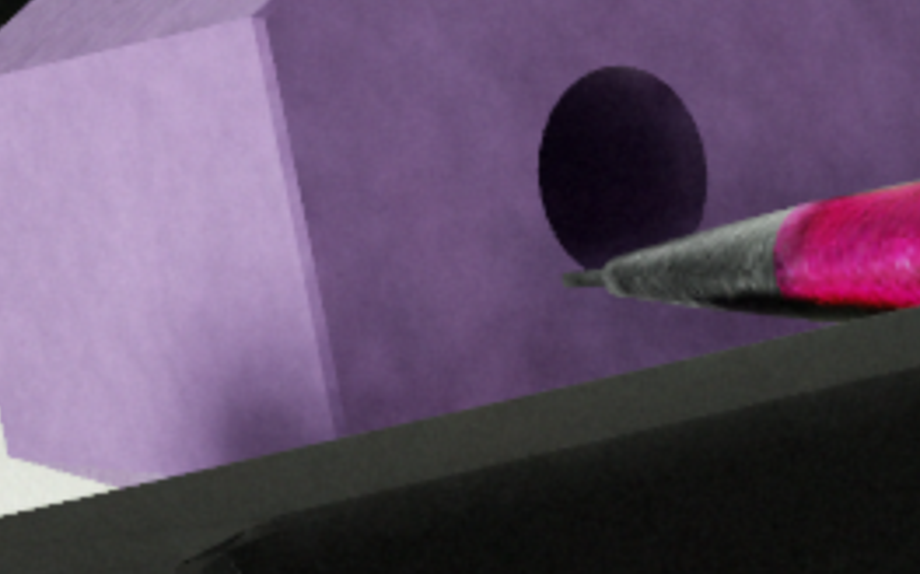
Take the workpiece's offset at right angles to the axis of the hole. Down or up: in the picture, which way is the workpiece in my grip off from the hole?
down

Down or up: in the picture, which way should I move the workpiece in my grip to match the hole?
up

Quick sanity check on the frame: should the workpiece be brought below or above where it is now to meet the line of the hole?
Above

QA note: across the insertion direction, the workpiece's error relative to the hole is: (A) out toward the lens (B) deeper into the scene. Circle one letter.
A
